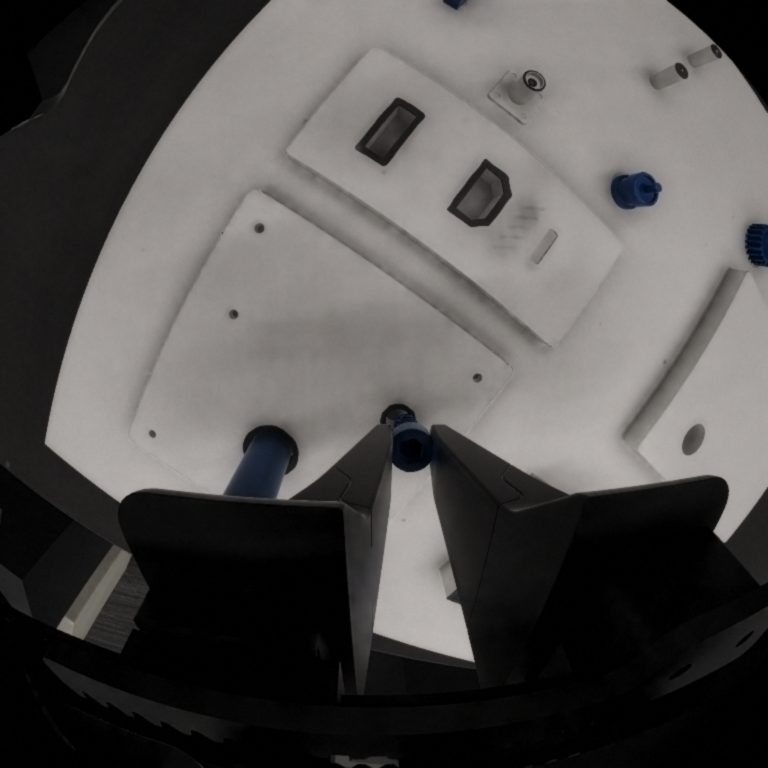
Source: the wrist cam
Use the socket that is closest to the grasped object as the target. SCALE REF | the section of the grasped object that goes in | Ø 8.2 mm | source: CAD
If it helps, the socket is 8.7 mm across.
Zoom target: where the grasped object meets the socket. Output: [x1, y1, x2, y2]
[340, 380, 460, 500]
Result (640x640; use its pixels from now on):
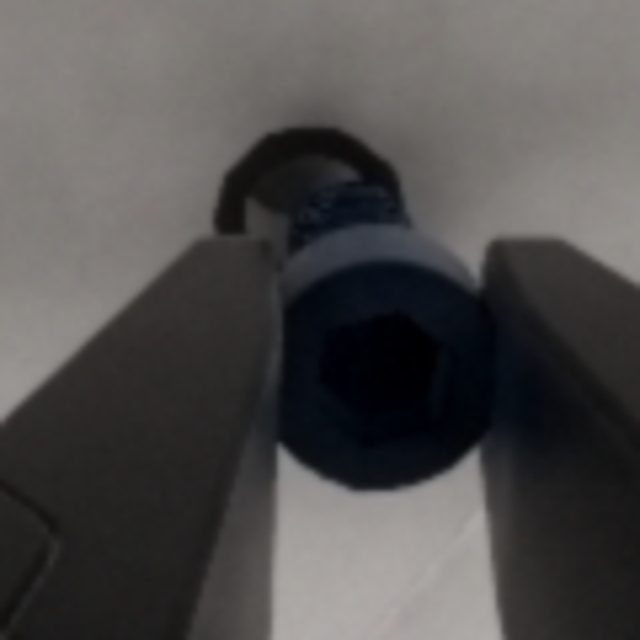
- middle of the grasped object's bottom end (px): (350, 240)
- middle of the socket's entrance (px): (310, 216)
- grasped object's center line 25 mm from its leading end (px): (376, 359)
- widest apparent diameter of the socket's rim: 131 px
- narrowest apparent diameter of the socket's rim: 119 px
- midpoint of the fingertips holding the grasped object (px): (352, 329)
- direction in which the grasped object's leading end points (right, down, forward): [0.00, -0.15, 0.99]
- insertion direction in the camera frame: [-0.05, -0.32, 0.95]
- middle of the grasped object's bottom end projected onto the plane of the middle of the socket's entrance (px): (342, 210)
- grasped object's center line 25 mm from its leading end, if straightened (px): (396, 431)
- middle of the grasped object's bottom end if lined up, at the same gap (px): (316, 247)
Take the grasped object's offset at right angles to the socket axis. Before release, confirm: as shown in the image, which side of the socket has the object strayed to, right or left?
Right
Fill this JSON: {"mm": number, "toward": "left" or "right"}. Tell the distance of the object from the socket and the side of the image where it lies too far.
{"mm": 2, "toward": "right"}
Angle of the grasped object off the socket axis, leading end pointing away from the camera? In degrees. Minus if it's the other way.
10
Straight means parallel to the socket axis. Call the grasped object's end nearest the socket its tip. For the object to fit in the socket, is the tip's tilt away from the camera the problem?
Yes
